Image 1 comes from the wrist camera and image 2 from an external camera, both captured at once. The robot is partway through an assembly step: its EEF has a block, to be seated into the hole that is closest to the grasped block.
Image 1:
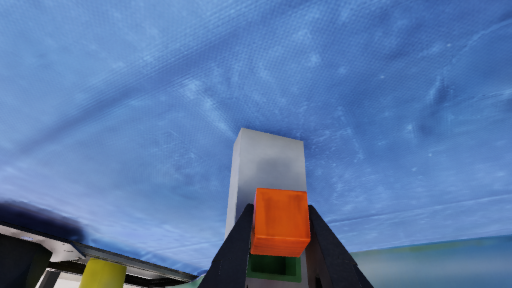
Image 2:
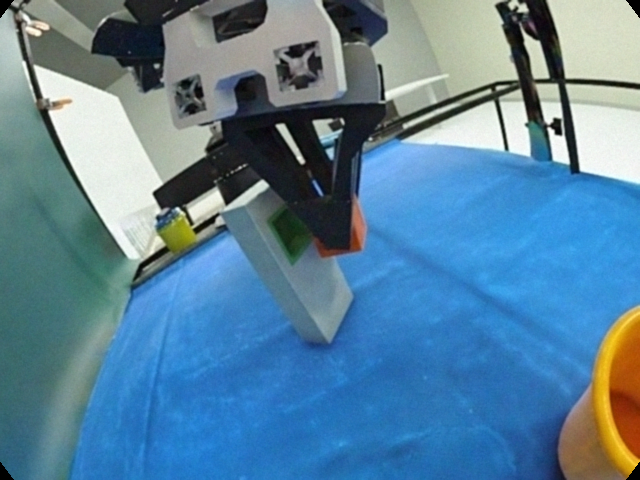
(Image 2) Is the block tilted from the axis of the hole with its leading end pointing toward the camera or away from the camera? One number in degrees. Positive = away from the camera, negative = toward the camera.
-13
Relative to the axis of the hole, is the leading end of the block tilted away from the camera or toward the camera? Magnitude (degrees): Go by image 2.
13° toward
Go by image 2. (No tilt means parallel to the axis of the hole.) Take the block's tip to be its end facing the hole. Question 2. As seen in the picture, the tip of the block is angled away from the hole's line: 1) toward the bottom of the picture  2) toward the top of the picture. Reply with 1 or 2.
1
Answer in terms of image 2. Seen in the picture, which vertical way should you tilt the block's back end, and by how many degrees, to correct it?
Down, 3°
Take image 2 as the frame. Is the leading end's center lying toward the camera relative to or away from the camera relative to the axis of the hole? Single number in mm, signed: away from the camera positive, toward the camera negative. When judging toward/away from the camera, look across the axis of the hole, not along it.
+6.4
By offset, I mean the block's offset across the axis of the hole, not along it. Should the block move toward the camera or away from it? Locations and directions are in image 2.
toward
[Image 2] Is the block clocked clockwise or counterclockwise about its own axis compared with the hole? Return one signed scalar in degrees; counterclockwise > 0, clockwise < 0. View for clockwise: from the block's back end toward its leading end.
-1
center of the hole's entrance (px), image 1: (273, 249)
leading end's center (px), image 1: (275, 232)
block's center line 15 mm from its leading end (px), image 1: (279, 220)
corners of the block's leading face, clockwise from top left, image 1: (252, 208), (297, 212), (299, 257), (250, 254)
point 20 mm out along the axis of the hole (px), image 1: (287, 239)
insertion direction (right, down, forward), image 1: [-0.31, 0.54, 0.79]
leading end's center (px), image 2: (318, 229)
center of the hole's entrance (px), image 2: (293, 229)
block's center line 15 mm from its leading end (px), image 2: (342, 224)
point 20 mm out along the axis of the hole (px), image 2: (321, 224)
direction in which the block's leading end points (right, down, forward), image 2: [-0.91, 0.18, 0.38]
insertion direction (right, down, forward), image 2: [-0.81, 0.10, 0.57]
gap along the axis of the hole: 13.5 mm
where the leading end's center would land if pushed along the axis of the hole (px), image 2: (301, 231)
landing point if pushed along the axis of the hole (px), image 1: (266, 239)
